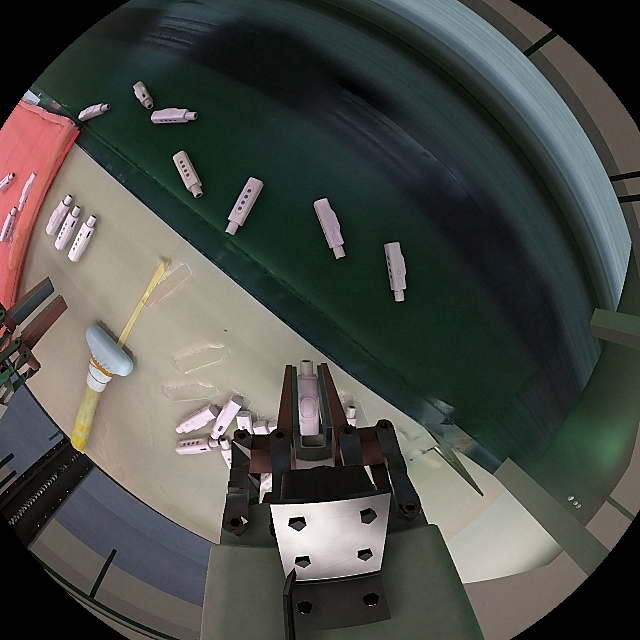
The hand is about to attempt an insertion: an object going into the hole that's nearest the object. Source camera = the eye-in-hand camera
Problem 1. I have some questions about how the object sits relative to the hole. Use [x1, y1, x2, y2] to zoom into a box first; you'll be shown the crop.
[250, 370, 350, 470]
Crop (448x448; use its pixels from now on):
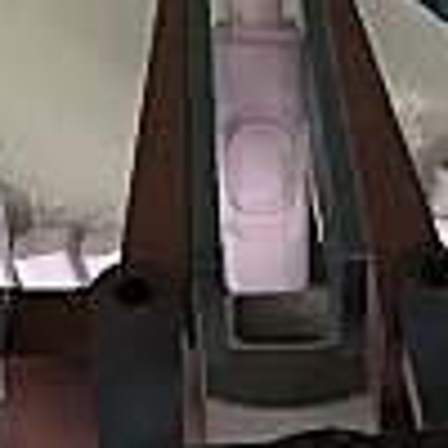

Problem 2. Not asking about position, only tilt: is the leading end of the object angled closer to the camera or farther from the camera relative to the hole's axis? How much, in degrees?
closer, 2°

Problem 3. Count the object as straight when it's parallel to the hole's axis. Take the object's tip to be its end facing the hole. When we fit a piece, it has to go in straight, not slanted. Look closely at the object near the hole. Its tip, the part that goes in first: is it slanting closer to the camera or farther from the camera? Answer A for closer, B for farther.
A

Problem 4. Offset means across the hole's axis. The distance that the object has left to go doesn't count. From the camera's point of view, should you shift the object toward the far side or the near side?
The near side

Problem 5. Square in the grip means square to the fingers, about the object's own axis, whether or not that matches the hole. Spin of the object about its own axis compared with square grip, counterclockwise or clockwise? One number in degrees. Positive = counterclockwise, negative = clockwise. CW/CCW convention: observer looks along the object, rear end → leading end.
-3

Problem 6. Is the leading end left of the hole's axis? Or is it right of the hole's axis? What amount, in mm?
left, 2.2 mm

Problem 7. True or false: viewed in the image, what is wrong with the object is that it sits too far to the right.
False

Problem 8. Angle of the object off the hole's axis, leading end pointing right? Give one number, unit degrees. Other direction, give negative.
1

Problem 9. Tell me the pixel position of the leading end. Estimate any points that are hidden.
(267, 276)

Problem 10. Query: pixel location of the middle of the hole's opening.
(282, 316)

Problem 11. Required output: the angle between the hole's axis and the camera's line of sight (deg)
54°

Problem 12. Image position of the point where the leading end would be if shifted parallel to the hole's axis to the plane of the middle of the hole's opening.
(268, 297)

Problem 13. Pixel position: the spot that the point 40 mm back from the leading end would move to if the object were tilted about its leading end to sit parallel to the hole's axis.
(261, 65)

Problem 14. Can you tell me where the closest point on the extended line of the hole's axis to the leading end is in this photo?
(281, 294)

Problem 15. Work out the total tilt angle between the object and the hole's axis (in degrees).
3°
